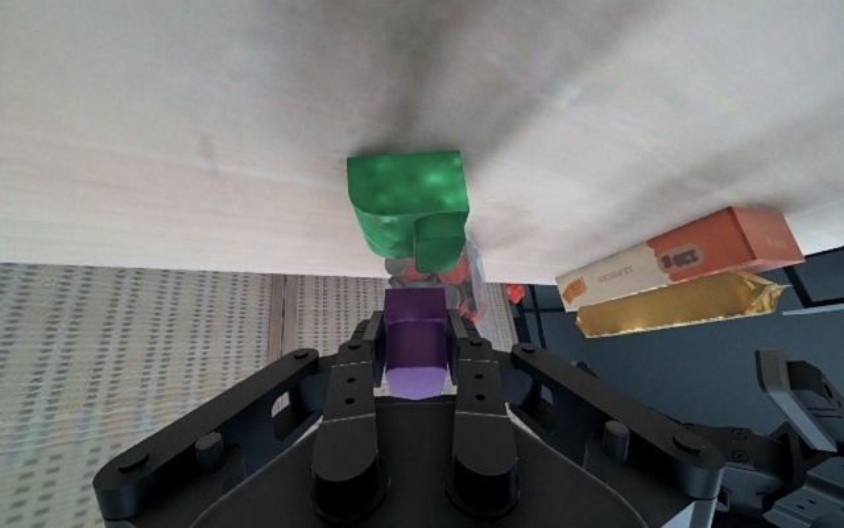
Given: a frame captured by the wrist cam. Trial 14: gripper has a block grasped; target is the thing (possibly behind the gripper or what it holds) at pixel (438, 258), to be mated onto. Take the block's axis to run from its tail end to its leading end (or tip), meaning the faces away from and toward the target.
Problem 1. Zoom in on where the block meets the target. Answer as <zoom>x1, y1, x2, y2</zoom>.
<zoom>290, 190, 520, 420</zoom>
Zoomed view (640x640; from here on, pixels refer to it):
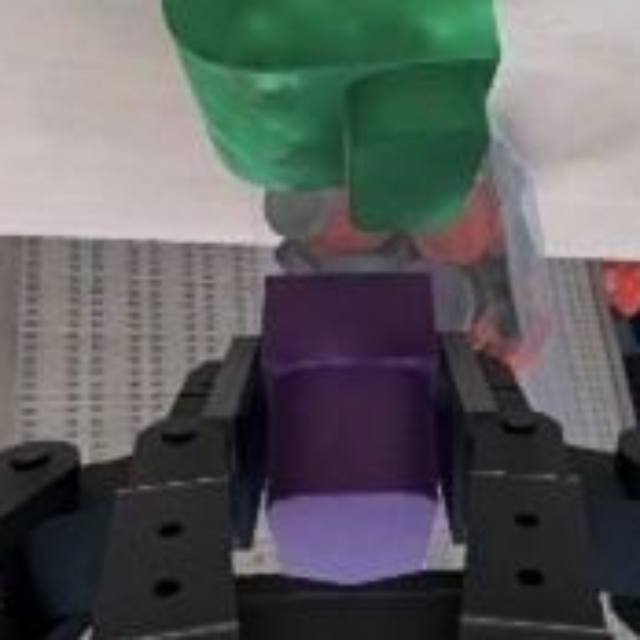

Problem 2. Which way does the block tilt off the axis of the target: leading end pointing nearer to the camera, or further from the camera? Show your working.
If it were straight, the block would be seen about 81° from end-on
It's seen about 63° from end-on
Its tail end leans 81 - 63 = 18° nearer to the camera, so its leading end points further from the camera
Final answer: Further

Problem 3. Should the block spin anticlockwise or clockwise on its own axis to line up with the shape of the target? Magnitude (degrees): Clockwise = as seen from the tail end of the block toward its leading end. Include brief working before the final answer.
Across its leading end, its midline runs from [277, 355] to [421, 351]
Matched to the target, that would run from [277, 355] to [421, 351]
So it's rolled about 0°
Final answer: 0°

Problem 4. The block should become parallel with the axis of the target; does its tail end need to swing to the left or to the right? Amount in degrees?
3° right

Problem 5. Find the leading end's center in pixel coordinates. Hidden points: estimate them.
[349, 353]

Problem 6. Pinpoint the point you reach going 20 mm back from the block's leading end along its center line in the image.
[351, 445]

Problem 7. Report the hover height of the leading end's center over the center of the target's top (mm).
31.9

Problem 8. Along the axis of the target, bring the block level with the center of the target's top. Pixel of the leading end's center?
[336, 211]

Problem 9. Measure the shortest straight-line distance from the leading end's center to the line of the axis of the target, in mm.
19.2
